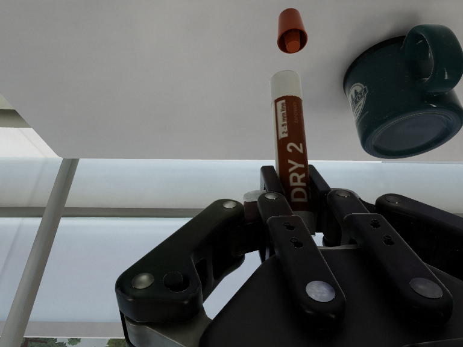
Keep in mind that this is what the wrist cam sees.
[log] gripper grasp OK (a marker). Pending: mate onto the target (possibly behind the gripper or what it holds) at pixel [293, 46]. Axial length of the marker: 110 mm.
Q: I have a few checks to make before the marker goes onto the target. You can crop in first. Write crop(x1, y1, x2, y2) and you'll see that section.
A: crop(230, 10, 340, 120)
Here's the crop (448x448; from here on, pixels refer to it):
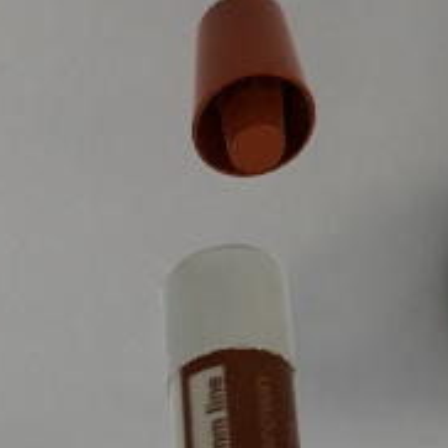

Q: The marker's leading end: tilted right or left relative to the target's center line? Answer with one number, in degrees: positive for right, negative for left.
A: 1

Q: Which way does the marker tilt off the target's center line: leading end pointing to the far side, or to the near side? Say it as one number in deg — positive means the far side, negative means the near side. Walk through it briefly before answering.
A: If it were straight, the marker would be seen about 44° from end-on
It's seen about 54° from end-on
Its tail end leans 54 - 44 = 10° to the far side, so its leading end points to the near side
Answer: -10

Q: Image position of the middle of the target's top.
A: [256, 150]

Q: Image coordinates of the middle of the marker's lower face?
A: [222, 282]

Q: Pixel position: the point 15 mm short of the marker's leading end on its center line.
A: [230, 372]

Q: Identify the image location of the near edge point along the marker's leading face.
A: [216, 242]

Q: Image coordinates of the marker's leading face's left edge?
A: [160, 292]

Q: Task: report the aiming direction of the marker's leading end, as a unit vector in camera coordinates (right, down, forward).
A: [-0.01, -0.94, 0.34]

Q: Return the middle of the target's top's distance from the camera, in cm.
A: 20.5 cm

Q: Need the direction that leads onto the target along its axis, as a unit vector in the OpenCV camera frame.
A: [0.01, -0.87, 0.49]

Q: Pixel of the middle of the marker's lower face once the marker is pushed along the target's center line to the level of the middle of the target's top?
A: [209, 161]
